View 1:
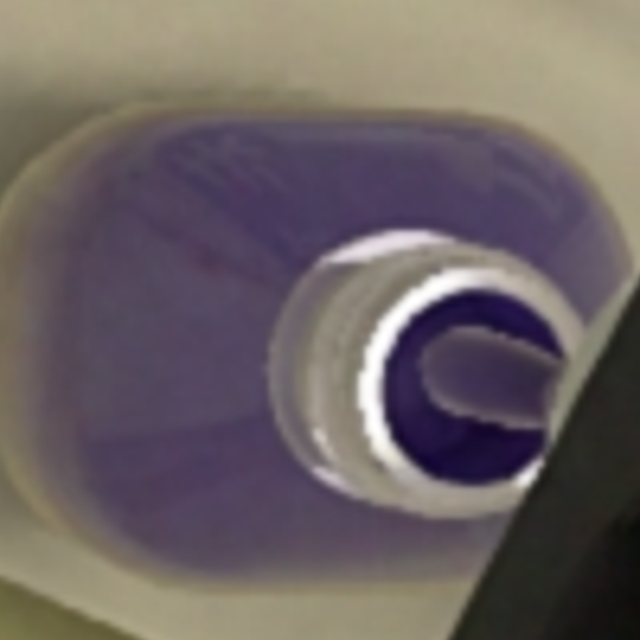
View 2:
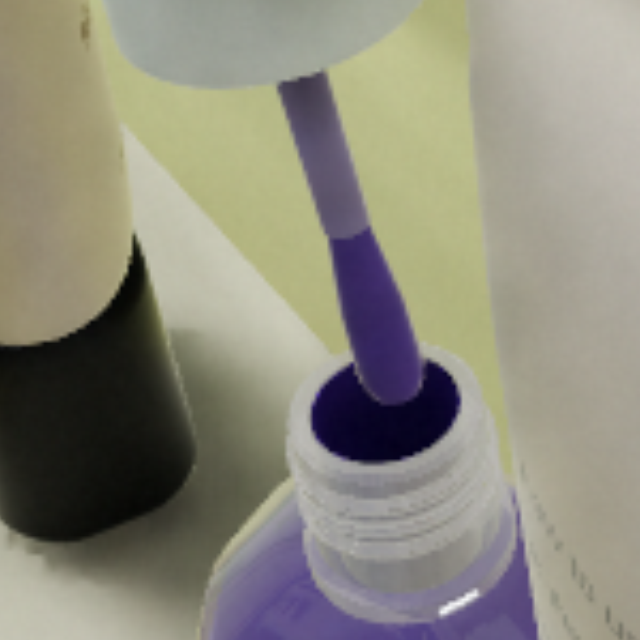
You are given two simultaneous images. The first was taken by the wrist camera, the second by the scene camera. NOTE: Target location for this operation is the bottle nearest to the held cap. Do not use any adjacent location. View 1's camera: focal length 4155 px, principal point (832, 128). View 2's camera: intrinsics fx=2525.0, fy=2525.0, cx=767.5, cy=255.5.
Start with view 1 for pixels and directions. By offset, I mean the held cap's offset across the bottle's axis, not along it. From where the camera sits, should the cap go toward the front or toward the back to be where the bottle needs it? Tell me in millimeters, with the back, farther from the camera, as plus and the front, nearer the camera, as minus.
+2.8 mm
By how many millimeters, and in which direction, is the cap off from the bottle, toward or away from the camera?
2.8 mm toward the camera
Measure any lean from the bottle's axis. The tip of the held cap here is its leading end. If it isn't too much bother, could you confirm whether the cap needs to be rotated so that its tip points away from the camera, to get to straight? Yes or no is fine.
Yes
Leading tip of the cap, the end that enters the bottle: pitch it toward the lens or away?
Away
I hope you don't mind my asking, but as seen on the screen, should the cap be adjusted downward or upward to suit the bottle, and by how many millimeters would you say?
Downward, 0.7 mm
